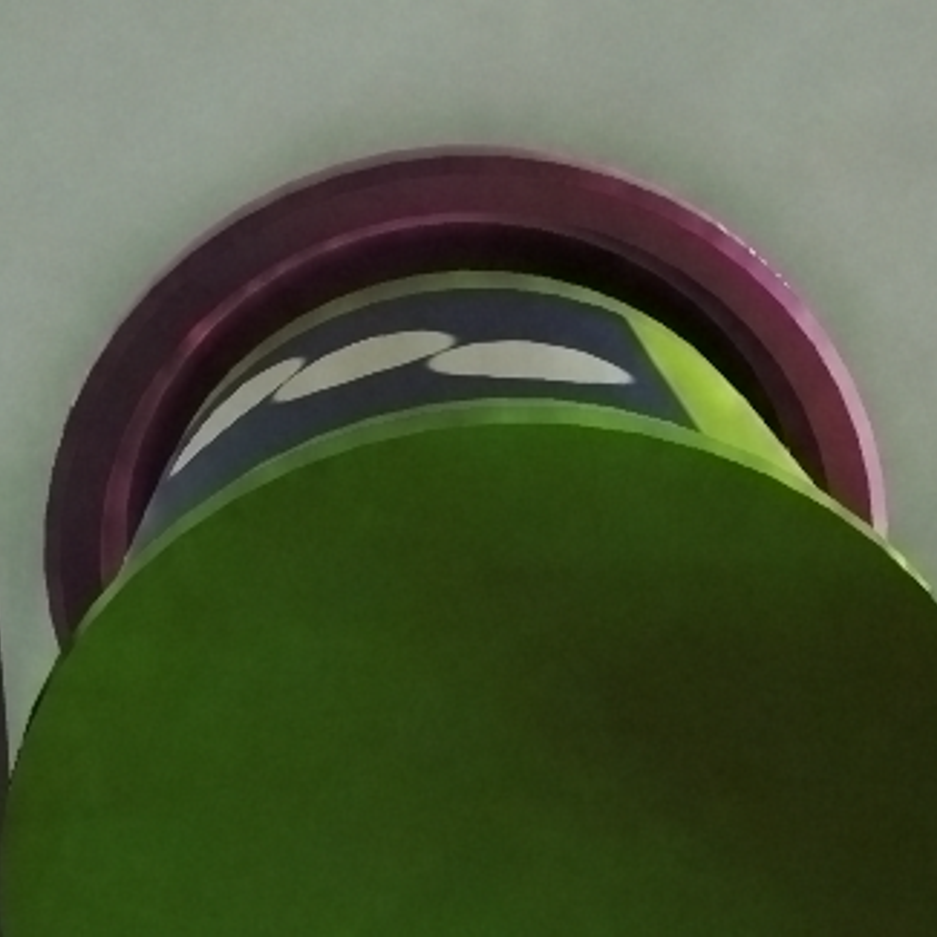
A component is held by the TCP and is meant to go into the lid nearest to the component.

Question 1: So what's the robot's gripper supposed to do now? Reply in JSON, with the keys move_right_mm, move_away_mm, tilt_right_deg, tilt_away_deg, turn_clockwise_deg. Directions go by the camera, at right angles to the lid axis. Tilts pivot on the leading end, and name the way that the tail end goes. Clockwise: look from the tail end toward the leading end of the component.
{"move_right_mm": -0.3, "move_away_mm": 0.7, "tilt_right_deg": 2, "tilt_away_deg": -3, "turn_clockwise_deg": 0}
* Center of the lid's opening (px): (465, 551)
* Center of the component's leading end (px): (470, 552)
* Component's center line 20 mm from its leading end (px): (473, 680)
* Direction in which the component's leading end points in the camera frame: [0.01, -0.21, 0.98]
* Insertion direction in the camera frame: [-0.01, -0.15, 0.99]
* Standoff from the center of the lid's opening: 0.0028 m
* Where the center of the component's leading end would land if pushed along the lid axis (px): (468, 539)
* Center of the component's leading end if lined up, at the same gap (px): (466, 565)
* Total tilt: 3.7 deg
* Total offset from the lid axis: 0.0008 m
